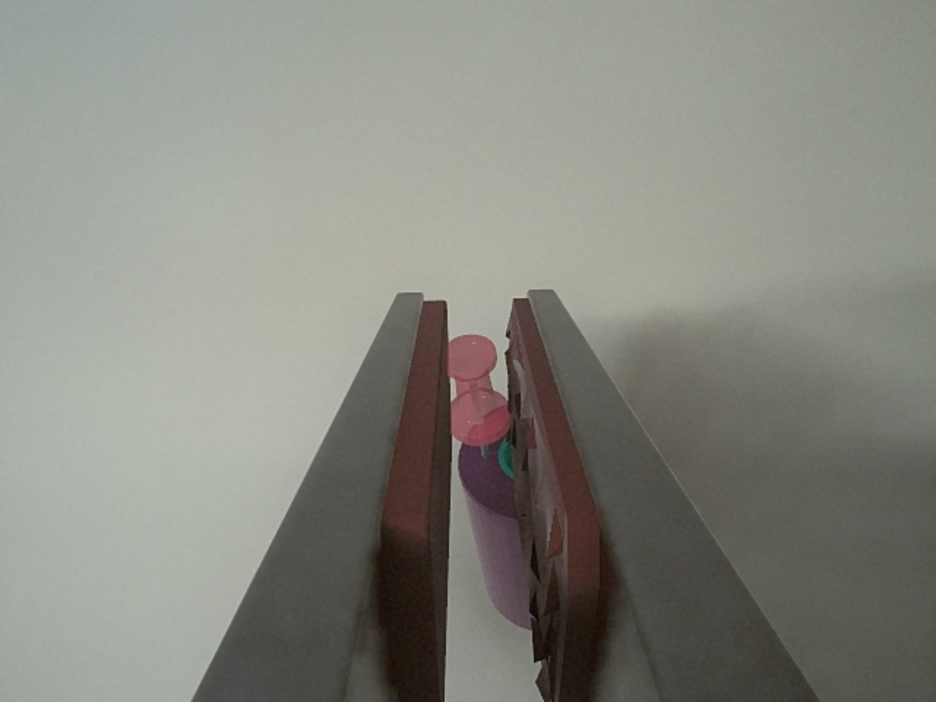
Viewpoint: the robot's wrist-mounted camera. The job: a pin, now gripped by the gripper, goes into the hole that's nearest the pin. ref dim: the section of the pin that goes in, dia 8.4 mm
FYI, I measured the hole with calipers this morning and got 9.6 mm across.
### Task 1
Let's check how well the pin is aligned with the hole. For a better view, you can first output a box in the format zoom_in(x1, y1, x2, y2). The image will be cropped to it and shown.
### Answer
zoom_in(350, 250, 620, 520)
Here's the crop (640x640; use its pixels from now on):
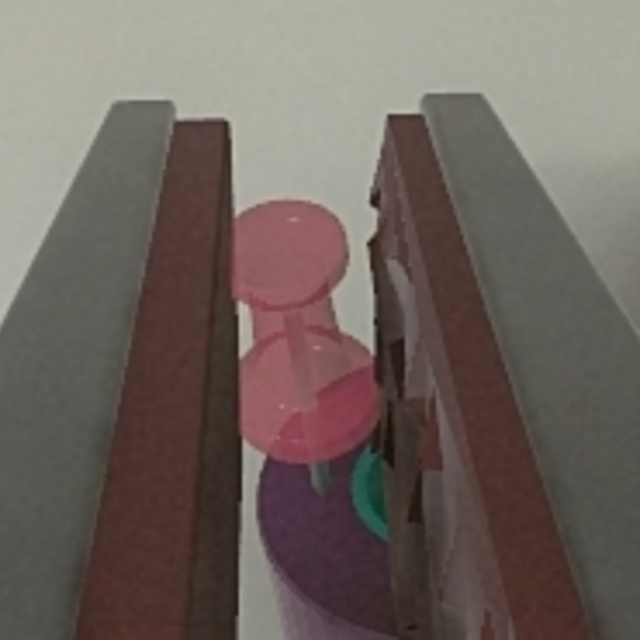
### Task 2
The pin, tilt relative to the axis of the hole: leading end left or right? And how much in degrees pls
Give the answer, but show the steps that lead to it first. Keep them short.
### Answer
Leading end at [325, 505]
20 mm back along its center line: [288, 290]
If it were straight, that would be at [284, 272]
The difference has a component of 2.5 px right
At about 18.61 px/mm, that's 2.5 / 18.61 = 0.1 mm
Its rear end leans asin(0.1 / 20) = 0° that way
=> 0 deg
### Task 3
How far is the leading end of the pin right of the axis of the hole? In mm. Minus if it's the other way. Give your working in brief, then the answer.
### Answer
Leading end at [325, 505], hole at [437, 481]
Gap along the axis ≈ 2.5 mm
Pushed straight in, it lands at [330, 530]
Its miss has a component of 112.8 px left
Scale that way ≈ 15.31 px/mm
Offset = 112.8 / 15.31 = 7.4 mm
=> -7.4
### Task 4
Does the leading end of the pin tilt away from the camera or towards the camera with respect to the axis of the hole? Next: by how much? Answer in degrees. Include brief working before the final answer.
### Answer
If it were straight, the pin would be seen about 39° from end-on
It's seen about 35° from end-on
Its rear end leans 39 - 35 = 4° towards the camera, so its leading end points away from the camera
=> 4 deg away
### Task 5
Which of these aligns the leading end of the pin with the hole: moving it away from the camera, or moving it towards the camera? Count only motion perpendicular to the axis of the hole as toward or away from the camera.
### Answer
away
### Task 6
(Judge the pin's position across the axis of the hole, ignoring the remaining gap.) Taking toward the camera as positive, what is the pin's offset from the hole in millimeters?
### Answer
2.9 mm
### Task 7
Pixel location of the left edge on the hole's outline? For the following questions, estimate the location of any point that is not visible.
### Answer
[365, 490]
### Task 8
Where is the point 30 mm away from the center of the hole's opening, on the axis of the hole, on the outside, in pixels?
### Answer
[403, 111]
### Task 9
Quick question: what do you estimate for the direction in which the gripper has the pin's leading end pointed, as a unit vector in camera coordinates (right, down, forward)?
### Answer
[0.12, 0.71, 0.69]
